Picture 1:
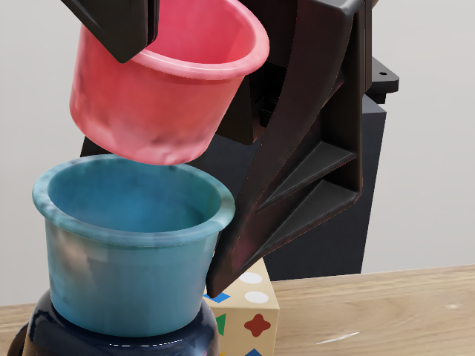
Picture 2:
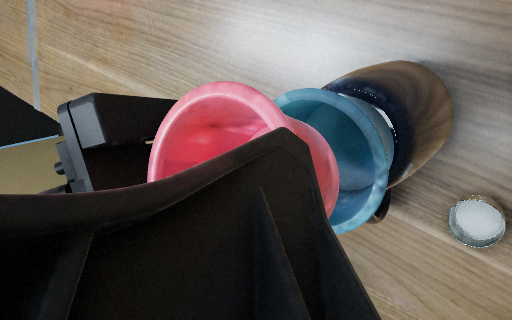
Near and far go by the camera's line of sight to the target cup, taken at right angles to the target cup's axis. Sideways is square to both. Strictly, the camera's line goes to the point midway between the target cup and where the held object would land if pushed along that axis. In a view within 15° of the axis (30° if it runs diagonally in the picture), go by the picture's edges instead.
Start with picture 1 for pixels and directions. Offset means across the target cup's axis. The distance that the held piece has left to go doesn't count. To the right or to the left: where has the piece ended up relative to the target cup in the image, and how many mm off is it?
To the left, 1 mm
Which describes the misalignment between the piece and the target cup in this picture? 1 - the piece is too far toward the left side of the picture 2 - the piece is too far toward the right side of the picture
1
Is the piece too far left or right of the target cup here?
left
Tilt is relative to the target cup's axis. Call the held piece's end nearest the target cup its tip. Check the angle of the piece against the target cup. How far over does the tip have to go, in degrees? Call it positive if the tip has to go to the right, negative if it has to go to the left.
+11°
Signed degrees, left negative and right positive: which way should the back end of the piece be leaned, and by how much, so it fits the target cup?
-11°
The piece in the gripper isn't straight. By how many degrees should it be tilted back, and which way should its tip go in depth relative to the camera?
10°, tip toward the camera
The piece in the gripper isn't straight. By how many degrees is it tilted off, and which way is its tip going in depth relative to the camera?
10°, tip away from the camera
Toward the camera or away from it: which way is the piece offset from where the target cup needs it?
Toward
